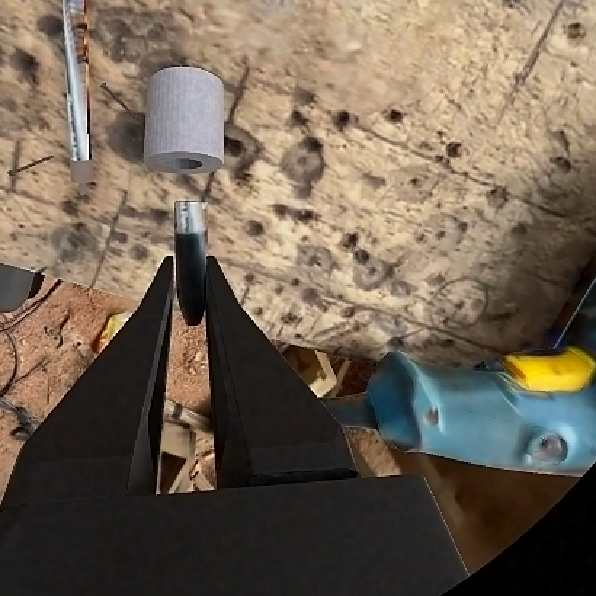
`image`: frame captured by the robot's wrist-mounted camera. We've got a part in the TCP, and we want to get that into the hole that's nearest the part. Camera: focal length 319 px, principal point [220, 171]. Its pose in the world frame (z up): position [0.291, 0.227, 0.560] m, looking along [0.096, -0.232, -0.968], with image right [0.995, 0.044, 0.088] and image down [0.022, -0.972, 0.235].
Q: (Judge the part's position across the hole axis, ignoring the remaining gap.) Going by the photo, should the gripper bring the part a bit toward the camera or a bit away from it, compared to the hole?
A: A bit toward the camera, 3.3 mm.
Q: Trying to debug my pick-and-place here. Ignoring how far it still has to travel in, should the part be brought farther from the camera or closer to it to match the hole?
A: Closer
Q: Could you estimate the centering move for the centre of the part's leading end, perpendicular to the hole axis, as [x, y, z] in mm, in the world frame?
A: [-3.4, 1.6, 2.9]
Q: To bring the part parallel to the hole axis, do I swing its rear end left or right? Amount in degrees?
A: 1° left
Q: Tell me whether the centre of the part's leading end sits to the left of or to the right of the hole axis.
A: right
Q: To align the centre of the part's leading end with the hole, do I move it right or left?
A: left
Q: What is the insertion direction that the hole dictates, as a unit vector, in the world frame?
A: [0.00, 0.88, -0.48]
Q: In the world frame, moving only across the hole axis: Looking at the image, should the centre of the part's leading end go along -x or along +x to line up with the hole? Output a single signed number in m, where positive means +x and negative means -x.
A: -0.0034
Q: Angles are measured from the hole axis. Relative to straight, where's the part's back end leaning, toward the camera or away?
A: It's leaning away from the camera.
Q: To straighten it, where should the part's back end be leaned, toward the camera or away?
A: It should be leaned toward the camera.
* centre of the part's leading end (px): [191, 201]
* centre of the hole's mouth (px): [184, 164]
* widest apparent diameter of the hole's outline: 37 px
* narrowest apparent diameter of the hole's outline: 10 px
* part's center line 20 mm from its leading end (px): [191, 250]
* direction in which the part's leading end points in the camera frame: [0.00, -1.00, 0.07]
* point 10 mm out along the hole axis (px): [183, 188]
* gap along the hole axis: 0.0146 m
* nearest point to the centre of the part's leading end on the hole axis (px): [183, 199]
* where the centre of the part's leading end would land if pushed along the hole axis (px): [192, 166]
